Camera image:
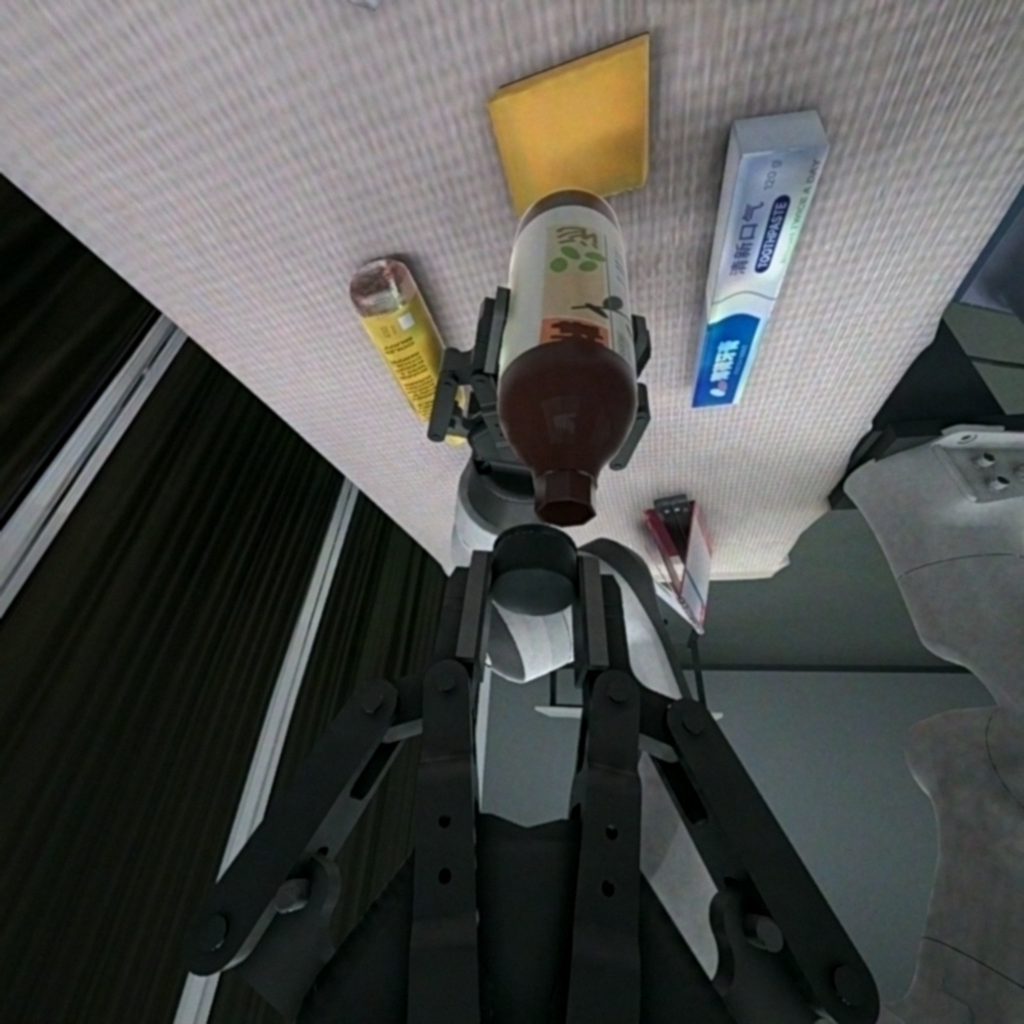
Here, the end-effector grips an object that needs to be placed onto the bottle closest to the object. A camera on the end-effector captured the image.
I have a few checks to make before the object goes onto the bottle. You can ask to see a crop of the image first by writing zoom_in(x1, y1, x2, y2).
zoom_in(390, 420, 600, 630)
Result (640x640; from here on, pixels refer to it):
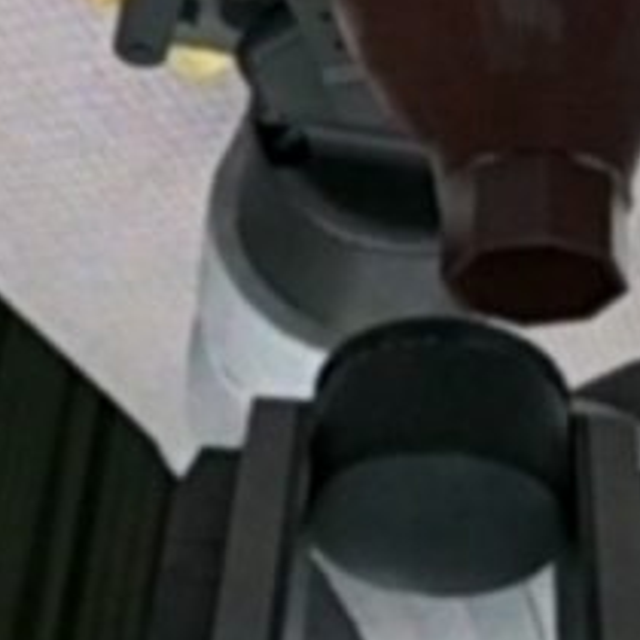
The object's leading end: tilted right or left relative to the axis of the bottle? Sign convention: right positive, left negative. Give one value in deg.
0
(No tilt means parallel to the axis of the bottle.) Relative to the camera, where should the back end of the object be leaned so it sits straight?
Away from the camera
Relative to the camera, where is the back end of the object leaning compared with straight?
Toward the camera
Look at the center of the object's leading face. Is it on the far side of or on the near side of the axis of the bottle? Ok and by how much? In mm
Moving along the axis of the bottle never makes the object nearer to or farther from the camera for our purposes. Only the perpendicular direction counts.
near side, 7 mm
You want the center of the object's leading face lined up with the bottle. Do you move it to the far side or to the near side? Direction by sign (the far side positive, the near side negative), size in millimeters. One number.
+7
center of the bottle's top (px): (534, 285)
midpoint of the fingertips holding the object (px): (436, 497)
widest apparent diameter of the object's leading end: 258 px
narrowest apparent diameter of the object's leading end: 162 px
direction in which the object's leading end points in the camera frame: [0.07, -0.72, 0.69]
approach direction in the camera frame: [0.05, -0.87, 0.49]
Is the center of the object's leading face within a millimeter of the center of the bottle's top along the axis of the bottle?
no
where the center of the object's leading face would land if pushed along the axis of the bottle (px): (445, 258)
